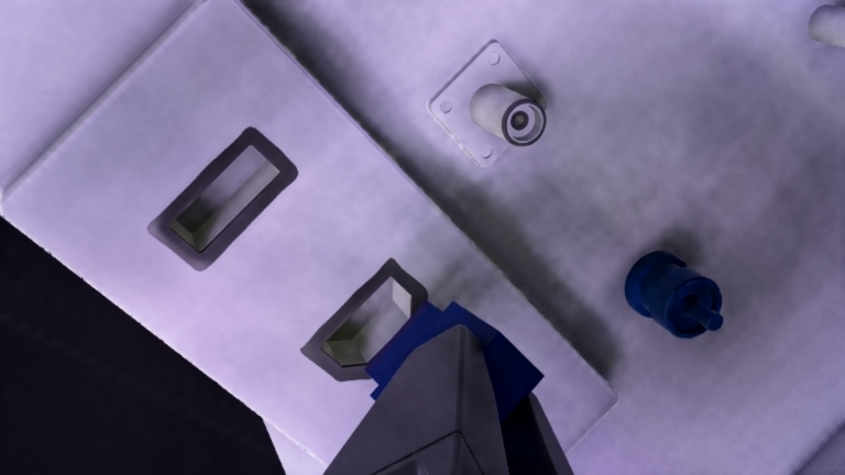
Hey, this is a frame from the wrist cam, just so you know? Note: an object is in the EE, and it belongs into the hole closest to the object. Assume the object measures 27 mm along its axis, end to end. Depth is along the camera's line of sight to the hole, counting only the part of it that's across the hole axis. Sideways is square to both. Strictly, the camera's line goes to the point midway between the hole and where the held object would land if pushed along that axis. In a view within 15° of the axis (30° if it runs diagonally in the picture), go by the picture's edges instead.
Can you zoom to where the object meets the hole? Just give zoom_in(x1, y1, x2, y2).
zoom_in(260, 200, 500, 440)
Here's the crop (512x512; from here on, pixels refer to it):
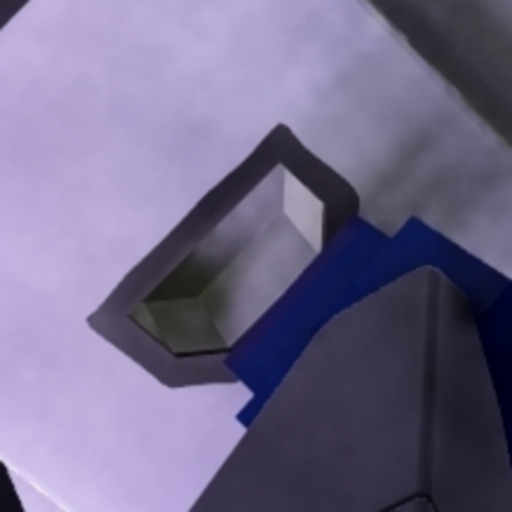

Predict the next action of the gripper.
Swing the object's rear end 7° to the left, pivoting on its leading end. Shift the object 0.30 cm to the left and 0.30 cm toward the viewer. Then slide it straight in.
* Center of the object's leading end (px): (319, 315)
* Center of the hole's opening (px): (241, 271)
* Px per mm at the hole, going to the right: 11.7
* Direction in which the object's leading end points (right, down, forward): [-0.41, -0.23, 0.88]
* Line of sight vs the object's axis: 31°
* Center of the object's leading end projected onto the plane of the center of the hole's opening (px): (287, 274)
